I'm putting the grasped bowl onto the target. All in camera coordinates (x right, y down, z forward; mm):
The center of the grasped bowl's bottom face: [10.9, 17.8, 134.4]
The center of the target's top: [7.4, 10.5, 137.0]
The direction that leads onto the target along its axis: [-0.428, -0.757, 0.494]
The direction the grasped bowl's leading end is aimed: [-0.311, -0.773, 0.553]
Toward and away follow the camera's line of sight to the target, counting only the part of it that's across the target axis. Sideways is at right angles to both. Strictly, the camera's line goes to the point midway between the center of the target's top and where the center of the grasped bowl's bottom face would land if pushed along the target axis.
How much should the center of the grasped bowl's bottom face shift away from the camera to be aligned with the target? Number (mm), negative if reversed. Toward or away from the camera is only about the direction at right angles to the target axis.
-1.8

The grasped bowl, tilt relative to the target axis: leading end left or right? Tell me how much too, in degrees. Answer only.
6° right

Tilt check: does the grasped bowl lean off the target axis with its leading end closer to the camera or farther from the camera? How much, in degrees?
4° farther

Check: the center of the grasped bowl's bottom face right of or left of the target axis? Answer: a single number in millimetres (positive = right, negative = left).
-0.6
